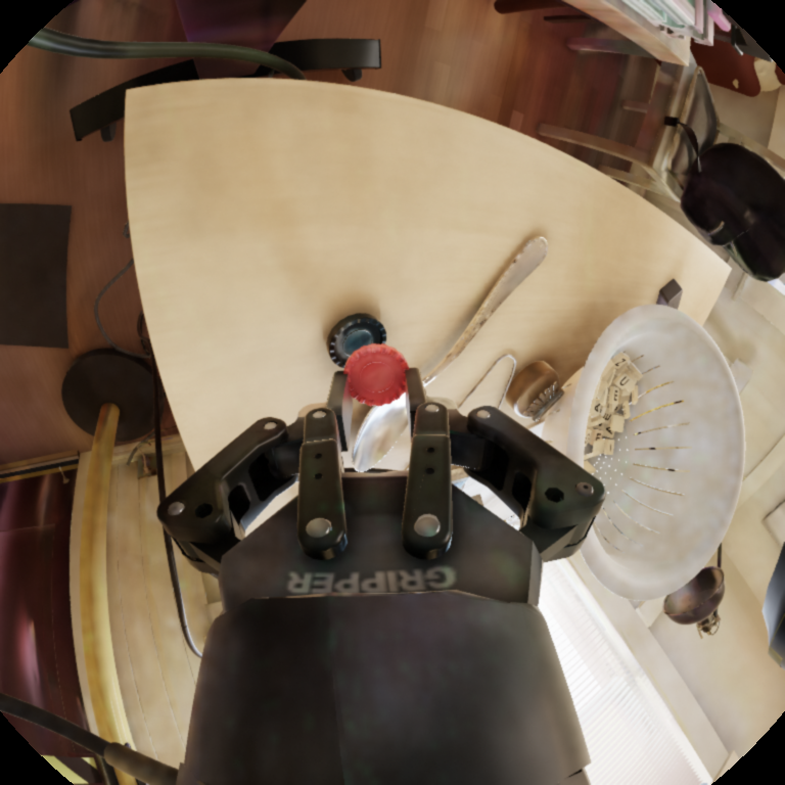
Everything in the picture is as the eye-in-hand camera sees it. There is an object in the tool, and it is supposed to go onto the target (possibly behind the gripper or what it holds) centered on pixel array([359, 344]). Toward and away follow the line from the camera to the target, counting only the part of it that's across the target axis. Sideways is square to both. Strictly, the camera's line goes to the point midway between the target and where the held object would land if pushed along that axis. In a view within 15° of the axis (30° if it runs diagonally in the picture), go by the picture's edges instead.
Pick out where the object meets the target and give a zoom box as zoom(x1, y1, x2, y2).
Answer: zoom(310, 290, 450, 430)
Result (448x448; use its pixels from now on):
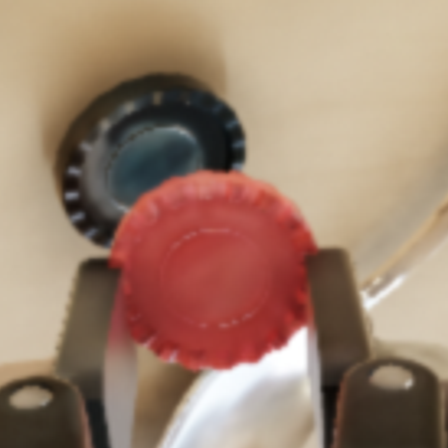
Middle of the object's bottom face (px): (214, 265)
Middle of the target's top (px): (157, 175)
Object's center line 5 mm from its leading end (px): (214, 281)
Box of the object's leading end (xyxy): [109, 168, 318, 355]
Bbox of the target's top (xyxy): [62, 89, 248, 253]
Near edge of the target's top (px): (113, 108)
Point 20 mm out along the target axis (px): (207, 249)
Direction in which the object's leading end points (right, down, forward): [-0.06, -0.50, 0.87]
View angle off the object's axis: 27 deg
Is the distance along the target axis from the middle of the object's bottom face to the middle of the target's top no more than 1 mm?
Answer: No
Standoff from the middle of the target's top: 18.5 mm
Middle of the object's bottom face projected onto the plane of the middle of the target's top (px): (168, 197)
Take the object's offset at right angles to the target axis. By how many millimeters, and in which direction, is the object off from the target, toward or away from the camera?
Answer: 5.3 mm away from the camera
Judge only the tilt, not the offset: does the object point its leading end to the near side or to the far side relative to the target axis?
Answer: Far side
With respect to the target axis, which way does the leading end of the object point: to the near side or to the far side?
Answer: Far side
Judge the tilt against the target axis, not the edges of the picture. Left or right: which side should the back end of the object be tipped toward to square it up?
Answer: Right
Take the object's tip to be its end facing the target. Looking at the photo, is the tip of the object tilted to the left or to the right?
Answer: To the right.
